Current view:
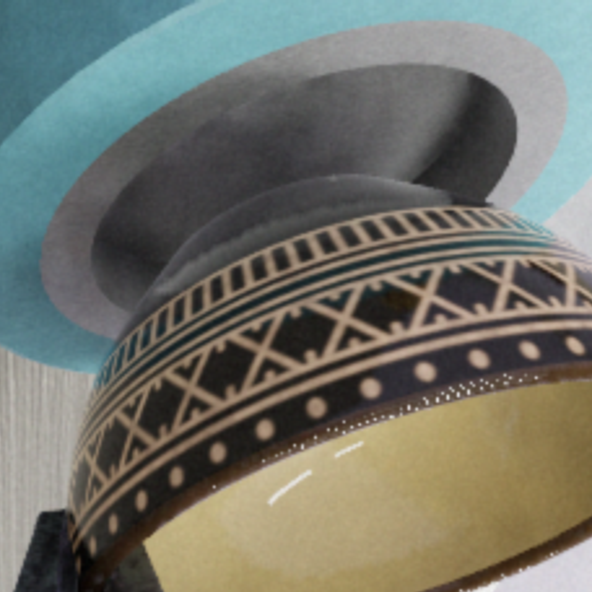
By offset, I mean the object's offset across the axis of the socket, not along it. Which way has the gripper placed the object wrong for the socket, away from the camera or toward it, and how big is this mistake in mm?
Away from the camera, 10.5 mm.
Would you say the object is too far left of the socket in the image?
Yes
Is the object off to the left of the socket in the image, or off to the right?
It's off to the left.
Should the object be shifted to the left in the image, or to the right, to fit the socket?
It should be shifted to the right.
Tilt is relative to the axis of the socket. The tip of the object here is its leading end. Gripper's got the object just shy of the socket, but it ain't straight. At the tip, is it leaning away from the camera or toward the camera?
Away
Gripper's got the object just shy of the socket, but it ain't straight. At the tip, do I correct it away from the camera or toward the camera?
Toward
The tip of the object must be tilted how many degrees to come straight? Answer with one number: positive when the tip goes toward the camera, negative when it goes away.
+6°
